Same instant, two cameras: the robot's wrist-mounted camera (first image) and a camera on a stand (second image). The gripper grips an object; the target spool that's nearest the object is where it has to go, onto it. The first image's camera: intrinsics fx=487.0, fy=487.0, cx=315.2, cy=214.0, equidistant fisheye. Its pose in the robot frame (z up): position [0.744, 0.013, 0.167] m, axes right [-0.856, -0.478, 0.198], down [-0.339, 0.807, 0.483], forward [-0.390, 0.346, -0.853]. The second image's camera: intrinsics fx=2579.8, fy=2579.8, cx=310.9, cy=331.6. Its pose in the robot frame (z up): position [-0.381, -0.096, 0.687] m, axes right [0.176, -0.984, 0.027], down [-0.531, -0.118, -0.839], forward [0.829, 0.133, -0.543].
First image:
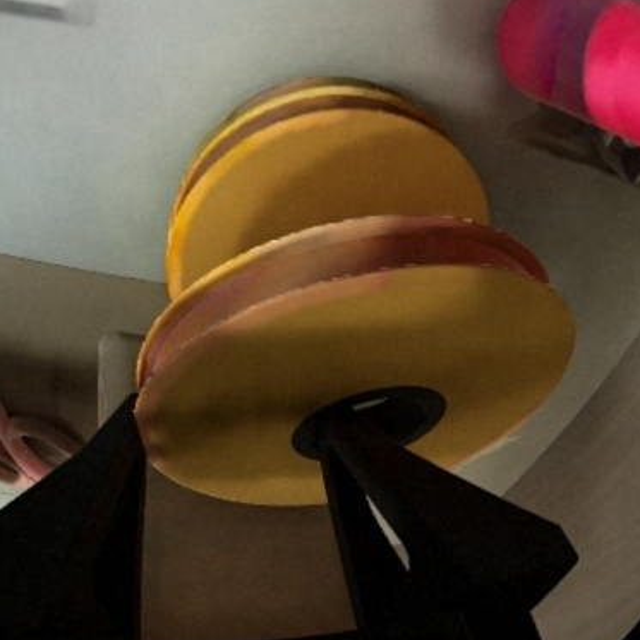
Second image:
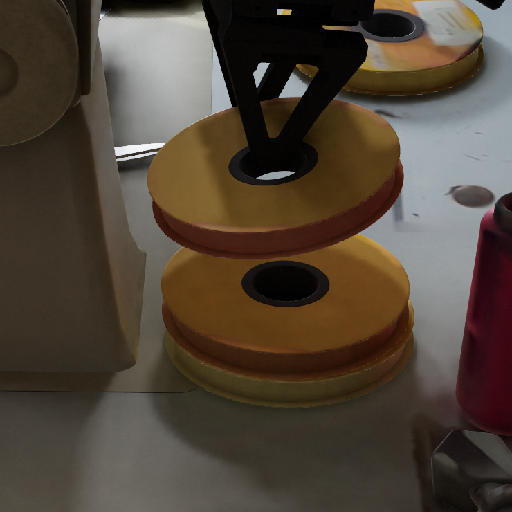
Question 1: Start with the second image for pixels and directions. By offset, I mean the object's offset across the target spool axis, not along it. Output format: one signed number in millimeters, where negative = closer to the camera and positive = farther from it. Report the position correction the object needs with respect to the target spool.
-4.9
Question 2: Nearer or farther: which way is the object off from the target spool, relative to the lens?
Farther
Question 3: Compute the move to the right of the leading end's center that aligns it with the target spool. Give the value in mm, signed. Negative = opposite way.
4.7
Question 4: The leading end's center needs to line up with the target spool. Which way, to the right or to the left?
Right
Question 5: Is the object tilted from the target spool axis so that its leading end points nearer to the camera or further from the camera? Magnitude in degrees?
2 degrees further
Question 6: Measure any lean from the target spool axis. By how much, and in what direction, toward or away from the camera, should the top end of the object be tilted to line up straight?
2° away from the camera
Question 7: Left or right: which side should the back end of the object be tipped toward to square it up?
Right
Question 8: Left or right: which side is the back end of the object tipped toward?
Left
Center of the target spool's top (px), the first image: (339, 272)
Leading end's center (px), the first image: (358, 382)
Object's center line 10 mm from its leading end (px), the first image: (366, 412)
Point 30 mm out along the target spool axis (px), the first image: (361, 328)
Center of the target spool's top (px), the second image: (285, 283)
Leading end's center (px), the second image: (278, 189)
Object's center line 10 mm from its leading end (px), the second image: (275, 171)
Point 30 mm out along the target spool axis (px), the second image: (286, 229)
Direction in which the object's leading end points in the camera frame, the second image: [0.12, 0.82, 0.56]
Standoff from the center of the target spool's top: 49.2 mm
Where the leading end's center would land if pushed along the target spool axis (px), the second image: (276, 277)
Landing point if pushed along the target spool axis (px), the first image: (322, 280)
